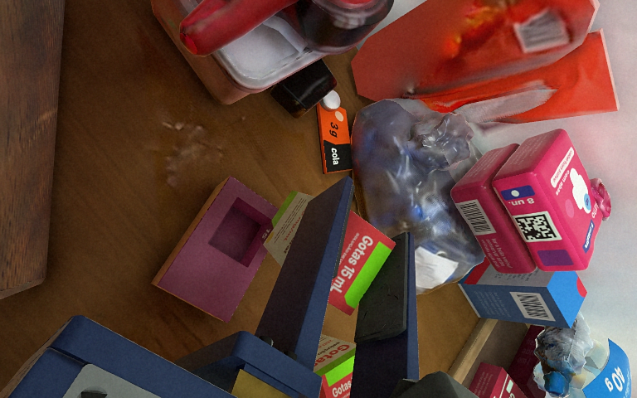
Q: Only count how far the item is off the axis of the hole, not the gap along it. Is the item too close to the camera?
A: No.

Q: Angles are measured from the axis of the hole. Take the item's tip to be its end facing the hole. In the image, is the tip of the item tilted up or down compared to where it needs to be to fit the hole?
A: up

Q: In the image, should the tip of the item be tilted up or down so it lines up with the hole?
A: down

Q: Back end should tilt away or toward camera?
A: away

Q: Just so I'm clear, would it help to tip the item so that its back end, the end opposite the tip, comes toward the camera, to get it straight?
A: No

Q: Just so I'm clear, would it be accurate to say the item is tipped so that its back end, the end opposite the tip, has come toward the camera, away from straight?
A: Yes

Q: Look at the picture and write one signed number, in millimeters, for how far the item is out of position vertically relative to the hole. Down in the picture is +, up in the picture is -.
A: +6.4 mm

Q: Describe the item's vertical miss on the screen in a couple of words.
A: Too far down

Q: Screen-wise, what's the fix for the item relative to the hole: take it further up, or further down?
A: Take it further up on the screen.
